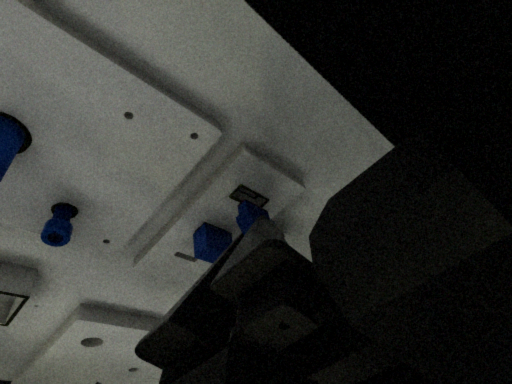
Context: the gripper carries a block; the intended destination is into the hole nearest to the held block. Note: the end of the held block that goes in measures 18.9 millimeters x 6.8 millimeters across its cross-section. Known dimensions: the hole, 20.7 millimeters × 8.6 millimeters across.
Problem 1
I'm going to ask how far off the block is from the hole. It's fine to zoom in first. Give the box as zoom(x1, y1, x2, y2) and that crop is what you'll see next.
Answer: zoom(180, 160, 280, 260)
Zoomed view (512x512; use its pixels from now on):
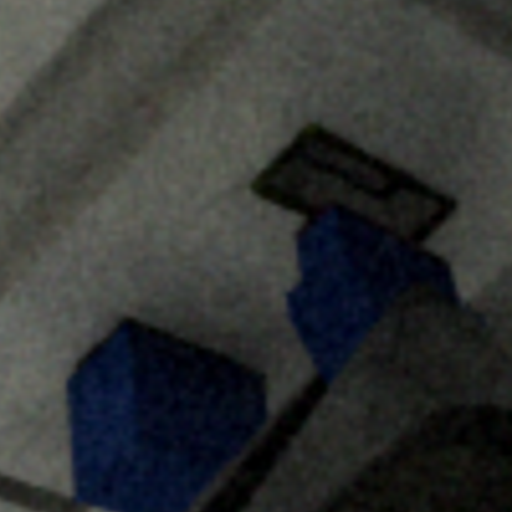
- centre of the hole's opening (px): (357, 196)
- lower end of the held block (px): (372, 247)
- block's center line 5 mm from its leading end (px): (380, 279)
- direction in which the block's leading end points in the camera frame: [-0.18, -0.68, 0.71]
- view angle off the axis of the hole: 45°
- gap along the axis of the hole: 6.1 mm
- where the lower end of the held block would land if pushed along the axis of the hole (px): (362, 210)

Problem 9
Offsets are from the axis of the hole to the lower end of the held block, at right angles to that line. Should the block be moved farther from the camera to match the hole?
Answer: No

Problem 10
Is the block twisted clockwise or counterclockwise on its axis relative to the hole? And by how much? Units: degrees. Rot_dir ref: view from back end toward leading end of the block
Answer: 1° clockwise

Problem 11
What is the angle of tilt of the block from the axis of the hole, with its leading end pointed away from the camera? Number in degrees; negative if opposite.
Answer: 0

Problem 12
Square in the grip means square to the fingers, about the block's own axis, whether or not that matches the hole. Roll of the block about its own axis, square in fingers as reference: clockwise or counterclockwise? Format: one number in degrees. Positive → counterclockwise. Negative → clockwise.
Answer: 0
